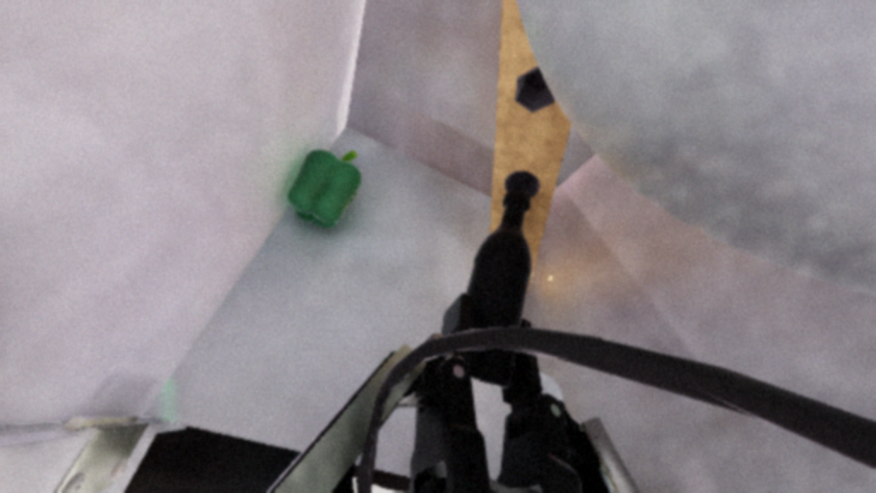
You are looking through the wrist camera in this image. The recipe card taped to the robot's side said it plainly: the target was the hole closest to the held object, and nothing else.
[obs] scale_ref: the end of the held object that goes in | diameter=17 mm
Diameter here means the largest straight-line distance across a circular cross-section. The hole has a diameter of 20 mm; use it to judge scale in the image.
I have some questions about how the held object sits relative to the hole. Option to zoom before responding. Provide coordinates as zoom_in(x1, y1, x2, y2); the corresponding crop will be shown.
zoom_in(410, 130, 590, 310)
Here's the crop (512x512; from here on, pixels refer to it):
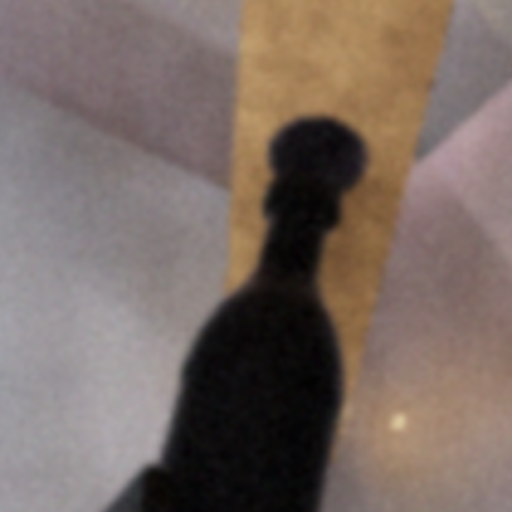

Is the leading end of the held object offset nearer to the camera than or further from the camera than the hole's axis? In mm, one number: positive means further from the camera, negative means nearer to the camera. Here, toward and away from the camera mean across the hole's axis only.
-0.5

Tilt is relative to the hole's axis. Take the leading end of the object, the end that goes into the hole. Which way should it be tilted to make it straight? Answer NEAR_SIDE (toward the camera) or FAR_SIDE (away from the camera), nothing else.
FAR_SIDE

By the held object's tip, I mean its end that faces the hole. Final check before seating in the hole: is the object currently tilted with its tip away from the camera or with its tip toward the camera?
It is tilted with its tip 14.3° toward the camera.

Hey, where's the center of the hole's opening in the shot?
[316, 158]

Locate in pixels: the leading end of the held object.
[305, 192]

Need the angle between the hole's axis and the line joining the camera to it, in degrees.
37.5 deg

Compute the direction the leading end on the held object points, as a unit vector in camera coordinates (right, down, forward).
[0.29, -0.88, 0.38]

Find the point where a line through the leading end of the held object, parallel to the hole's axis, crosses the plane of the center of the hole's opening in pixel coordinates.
[315, 156]
